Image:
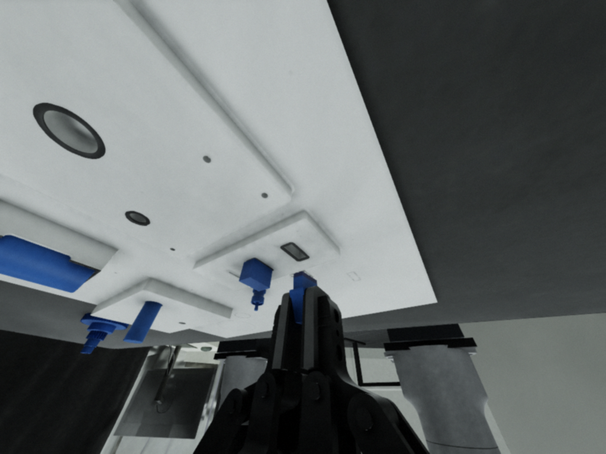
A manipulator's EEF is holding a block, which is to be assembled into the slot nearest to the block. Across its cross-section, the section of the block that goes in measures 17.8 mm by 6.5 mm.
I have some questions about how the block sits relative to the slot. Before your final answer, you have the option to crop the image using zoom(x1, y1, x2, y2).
zoom(260, 210, 360, 310)
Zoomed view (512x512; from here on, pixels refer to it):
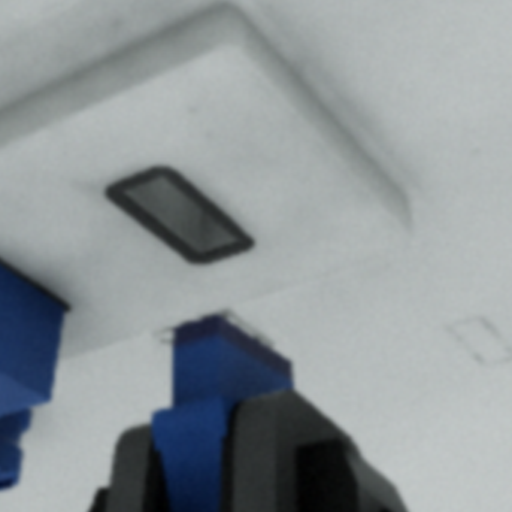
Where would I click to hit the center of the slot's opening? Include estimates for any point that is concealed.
(182, 218)
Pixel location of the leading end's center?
(235, 345)
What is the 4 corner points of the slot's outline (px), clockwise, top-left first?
(119, 192), (163, 175), (241, 243), (199, 257)
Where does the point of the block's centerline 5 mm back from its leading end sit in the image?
(235, 384)
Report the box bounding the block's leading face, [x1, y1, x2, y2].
[172, 313, 292, 373]
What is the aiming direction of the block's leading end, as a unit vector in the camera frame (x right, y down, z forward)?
[-0.01, -0.79, 0.61]
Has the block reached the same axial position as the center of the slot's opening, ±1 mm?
no
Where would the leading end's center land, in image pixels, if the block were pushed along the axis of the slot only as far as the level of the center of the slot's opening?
(236, 203)
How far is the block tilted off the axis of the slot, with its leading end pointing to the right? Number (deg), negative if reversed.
-2
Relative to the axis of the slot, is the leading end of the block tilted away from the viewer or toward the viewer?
toward
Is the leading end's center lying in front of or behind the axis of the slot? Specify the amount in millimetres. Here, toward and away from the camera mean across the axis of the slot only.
in front, 4 mm
